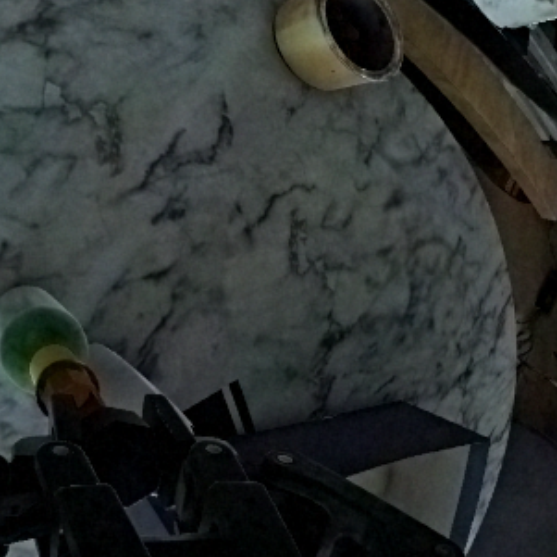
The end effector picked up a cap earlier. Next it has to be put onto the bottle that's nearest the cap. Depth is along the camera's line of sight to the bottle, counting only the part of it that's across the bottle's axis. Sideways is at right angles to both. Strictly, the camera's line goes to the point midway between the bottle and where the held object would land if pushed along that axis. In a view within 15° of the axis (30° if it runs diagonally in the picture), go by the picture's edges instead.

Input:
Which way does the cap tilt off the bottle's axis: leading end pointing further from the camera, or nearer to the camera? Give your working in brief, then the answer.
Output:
If it were straight, the cap would be seen about 29° from end-on
It's seen about 21° from end-on
Its back end leans 29 - 21 = 8° nearer to the camera, so its leading end points further from the camera
Final answer: Further
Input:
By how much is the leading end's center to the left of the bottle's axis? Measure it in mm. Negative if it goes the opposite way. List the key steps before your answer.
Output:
Leading end at [107, 444], bottle at [77, 408]
Gap along the axis ≈ 36.2 mm
Pushed straight on, it lands at [83, 405]
Its miss has a component of 7.6 px to the right
Scale that way ≈ 2.62 px/mm
Offset = 7.6 / 2.62 = 2.9 mm
Final answer: -2.9
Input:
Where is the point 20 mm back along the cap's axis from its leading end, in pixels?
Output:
[121, 466]
